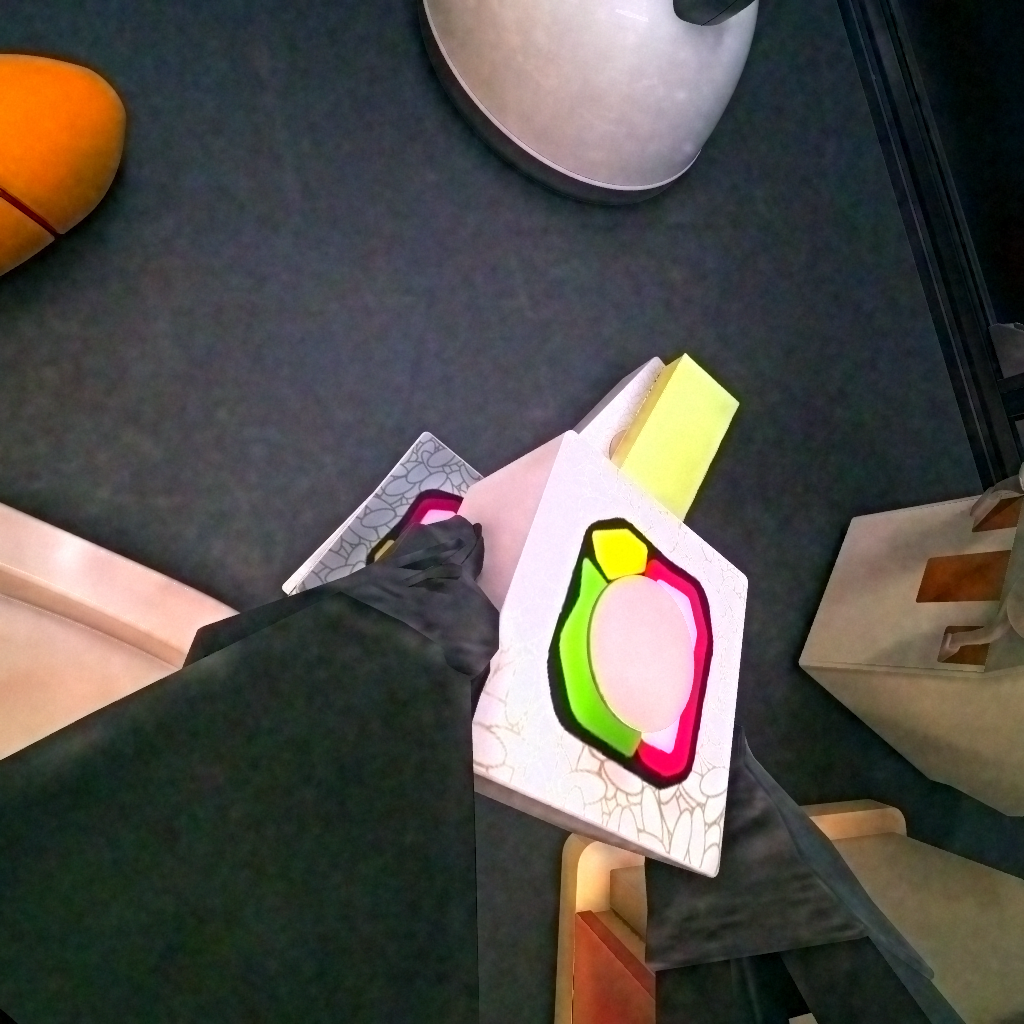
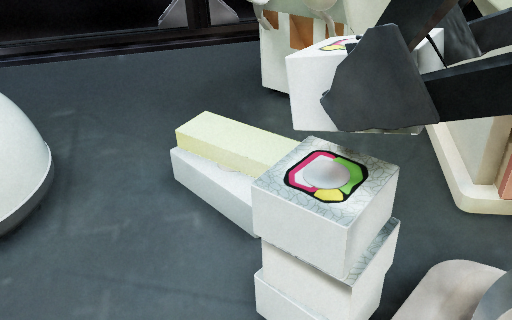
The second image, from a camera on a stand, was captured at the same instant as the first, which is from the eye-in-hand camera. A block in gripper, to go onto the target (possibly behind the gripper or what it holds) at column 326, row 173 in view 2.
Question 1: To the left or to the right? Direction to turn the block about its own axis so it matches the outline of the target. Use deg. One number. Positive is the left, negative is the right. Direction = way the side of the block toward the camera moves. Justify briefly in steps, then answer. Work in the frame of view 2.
Across its leading end, its midline runs from (316, 115) to (432, 116)
Matched to the target, that would run from (320, 112) to (430, 119)
So it's rolled about 8° to the right
=> +8

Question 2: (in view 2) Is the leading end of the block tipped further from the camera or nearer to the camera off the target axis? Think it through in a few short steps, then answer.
Leading end at (370, 115)
10 mm back along its center line: (368, 85)
If it were straight, that would be at (374, 87)
The difference has a component of 2.9 px further from the camera
At about 1.39 px/mm, that's 2.9 / 1.39 = 2.1 mm
Its back end leans asin(2.1 / 10) = 12° that way, so its leading end points nearer to the camera
=> nearer

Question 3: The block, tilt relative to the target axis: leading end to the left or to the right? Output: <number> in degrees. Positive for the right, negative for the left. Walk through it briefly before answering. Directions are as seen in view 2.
Leading end at (370, 115)
10 mm back along its center line: (368, 85)
If it were straight, that would be at (374, 87)
The difference has a component of 5.2 px to the left
At about 3.31 px/mm, that's 5.2 / 3.31 = 1.6 mm
Its back end leans asin(1.6 / 10) = 9° that way, so its leading end points to the right
=> +9

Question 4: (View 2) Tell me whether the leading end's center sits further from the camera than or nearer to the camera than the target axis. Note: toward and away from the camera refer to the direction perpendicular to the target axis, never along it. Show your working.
View 2: leading end at (370, 115), target at (326, 173)
View 1: leading end at (519, 653), target at (449, 568)
Let g be the gap along the axis, d the offset away from view 2's camera, and s the offset to the right in view 2
s ≈ 12.5 mm
In view 2 it looks 19.5 mm out along the axis: 0.8 g + 0.6 d - 0.03 s = 19.5
In view 1 it looks 7.2 mm out along the axis: 0.27 g + 0.88 d - 0.39 s = 7.2
Solving: g = 18.9 mm, d = 7.9 mm
=> further

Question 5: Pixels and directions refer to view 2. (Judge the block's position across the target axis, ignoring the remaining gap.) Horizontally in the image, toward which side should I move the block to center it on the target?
The left.
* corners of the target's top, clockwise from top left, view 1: (426, 426), (576, 550), (474, 717), (290, 590)
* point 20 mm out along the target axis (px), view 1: (486, 559)
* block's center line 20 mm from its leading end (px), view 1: (619, 645)
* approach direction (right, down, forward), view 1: [-0.38, 0.16, 0.91]
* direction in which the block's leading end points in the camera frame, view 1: [-0.58, 0.26, 0.77]
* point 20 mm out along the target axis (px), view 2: (329, 122)
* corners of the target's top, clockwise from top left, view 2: (248, 182), (310, 133), (401, 164), (348, 227)
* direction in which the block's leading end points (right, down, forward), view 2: [0.15, 0.92, 0.35]
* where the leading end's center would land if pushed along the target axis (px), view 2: (364, 163)
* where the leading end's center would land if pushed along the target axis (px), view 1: (478, 644)

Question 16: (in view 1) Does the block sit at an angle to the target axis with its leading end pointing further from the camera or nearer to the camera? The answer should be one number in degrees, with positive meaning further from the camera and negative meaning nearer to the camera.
-13
